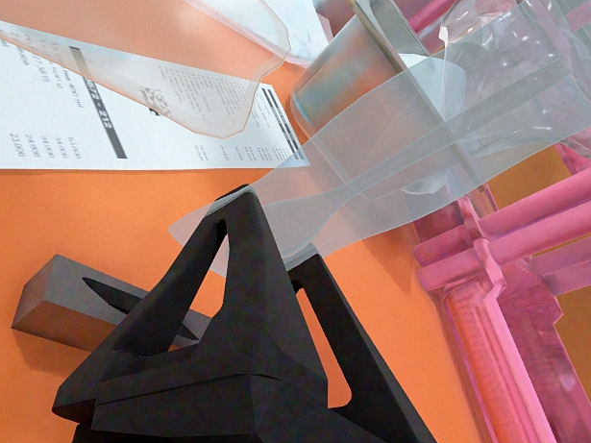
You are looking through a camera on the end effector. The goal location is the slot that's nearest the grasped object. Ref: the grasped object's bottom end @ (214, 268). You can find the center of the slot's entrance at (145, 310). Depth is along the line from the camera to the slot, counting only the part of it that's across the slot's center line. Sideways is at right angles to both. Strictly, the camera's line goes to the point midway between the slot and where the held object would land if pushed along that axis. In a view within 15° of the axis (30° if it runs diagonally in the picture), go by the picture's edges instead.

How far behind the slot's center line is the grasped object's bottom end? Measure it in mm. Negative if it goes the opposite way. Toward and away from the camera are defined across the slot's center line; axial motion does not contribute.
19.3
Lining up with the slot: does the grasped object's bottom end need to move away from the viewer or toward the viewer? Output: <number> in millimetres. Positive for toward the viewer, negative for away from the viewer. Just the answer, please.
19.3
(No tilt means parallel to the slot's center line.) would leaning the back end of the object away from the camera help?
no
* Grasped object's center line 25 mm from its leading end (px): (269, 236)
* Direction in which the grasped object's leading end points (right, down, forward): [-0.75, 0.43, 0.51]
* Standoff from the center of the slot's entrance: 22.1 mm
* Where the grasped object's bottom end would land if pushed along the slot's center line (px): (177, 290)
